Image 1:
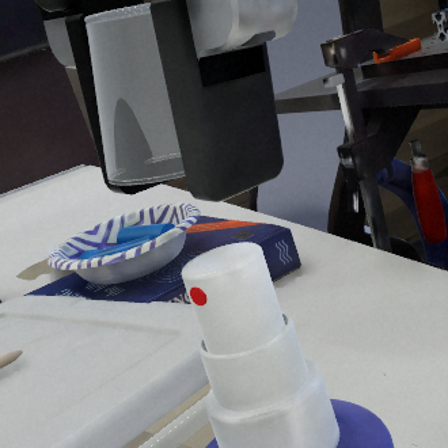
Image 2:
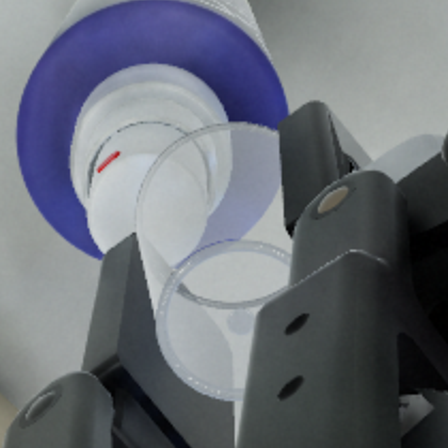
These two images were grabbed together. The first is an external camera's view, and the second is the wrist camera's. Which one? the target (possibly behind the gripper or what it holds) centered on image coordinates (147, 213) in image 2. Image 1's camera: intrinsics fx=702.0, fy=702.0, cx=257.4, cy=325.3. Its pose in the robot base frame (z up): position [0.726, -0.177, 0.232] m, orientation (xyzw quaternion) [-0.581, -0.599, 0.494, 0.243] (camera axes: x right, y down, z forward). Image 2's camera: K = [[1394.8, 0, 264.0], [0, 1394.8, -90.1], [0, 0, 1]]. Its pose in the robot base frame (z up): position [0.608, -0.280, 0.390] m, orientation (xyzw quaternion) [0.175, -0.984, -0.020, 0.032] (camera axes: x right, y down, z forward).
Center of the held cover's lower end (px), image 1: (168, 168)
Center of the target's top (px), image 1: (220, 257)
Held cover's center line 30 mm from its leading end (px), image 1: (133, 17)
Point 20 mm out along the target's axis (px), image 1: (189, 165)
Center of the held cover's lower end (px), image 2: (233, 215)
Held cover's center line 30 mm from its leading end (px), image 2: (241, 317)
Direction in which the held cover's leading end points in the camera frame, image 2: [-0.05, -0.16, 0.99]
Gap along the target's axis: 19 mm
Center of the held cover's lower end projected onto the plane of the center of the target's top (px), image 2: (229, 180)
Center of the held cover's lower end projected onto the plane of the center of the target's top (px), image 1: (196, 249)
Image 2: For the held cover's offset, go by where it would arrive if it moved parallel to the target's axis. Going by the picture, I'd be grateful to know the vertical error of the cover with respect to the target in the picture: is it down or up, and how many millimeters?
Up, 5 mm
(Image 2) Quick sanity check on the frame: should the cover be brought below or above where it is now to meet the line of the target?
Below
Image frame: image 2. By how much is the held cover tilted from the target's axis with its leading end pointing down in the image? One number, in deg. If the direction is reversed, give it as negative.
-6
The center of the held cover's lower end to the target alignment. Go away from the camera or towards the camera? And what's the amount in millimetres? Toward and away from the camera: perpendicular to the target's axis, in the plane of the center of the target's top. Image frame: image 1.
Towards, 12 mm
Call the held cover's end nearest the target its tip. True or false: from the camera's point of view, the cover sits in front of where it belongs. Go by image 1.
False
